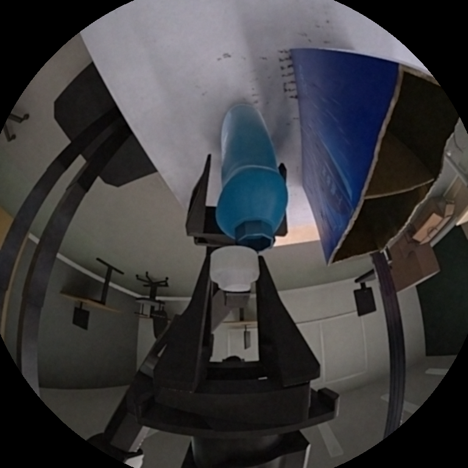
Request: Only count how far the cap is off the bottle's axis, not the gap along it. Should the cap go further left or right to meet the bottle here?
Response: right
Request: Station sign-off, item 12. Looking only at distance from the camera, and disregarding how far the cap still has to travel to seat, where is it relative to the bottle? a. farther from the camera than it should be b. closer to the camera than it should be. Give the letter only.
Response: a
